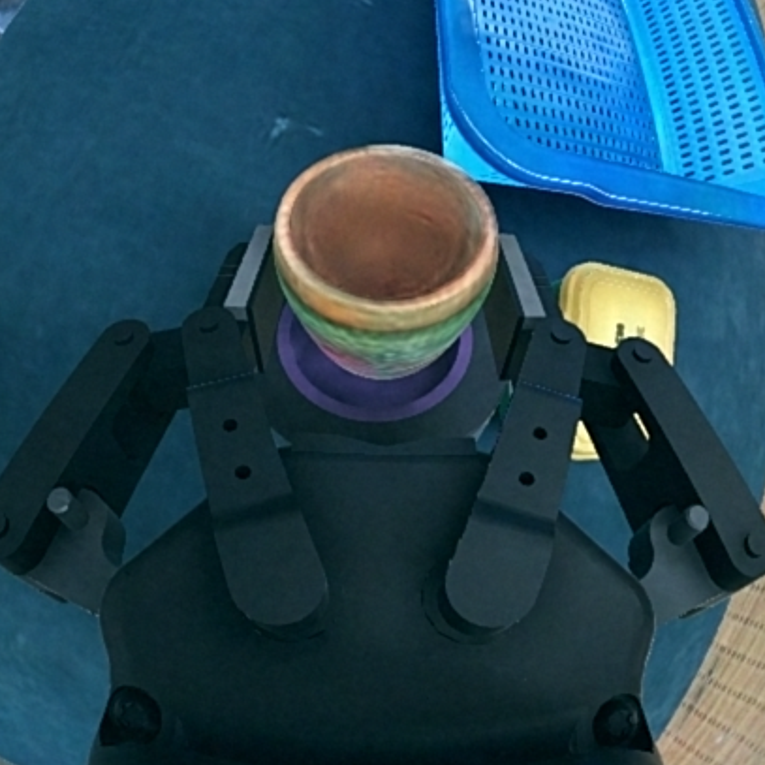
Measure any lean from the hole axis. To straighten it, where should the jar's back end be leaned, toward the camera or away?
It should be leaned away from the camera.

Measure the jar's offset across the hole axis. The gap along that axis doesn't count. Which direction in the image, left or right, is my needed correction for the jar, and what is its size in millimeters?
Left, 2 mm
